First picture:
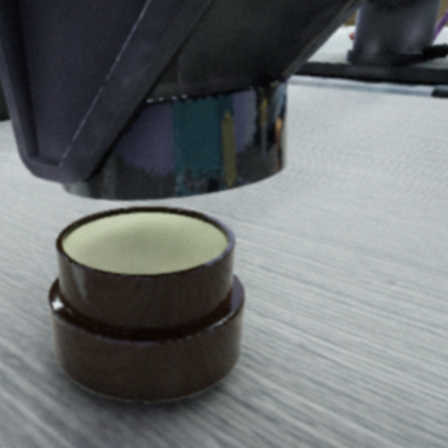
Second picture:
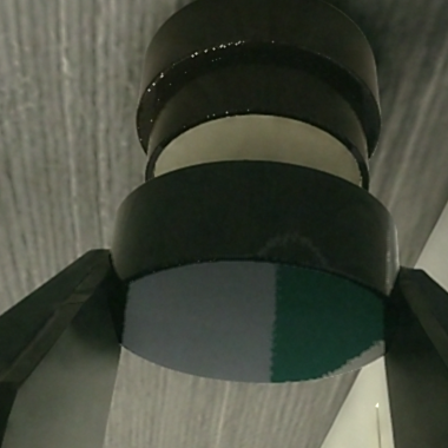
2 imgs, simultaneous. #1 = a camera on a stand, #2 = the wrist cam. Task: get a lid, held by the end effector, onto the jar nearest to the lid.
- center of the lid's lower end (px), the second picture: [254, 237]
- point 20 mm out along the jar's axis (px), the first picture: [142, 147]
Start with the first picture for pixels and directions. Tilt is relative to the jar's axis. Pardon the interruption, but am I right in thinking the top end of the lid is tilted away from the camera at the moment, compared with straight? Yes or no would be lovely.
Yes
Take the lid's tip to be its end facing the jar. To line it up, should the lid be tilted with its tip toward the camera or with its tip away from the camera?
Tilt it 5° with its tip away from the camera.
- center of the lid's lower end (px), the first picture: [170, 171]
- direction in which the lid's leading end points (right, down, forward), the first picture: [0.12, 0.92, 0.38]
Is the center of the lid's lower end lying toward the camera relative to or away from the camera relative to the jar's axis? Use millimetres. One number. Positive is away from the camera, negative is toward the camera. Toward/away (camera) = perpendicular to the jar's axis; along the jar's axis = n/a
-4
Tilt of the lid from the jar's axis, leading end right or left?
right
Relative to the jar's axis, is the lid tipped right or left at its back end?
left
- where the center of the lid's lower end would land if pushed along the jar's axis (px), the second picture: [256, 161]
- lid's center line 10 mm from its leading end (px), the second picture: [252, 295]
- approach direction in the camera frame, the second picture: [0.03, -0.74, 0.67]
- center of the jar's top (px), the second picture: [256, 187]
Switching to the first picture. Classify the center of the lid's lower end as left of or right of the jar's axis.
right
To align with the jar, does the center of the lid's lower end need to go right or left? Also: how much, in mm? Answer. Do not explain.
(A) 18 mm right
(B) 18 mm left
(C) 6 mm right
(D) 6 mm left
D
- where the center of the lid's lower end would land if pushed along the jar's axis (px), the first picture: [170, 243]
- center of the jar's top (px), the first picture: [144, 236]
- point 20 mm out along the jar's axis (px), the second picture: [254, 282]
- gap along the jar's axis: 16 mm
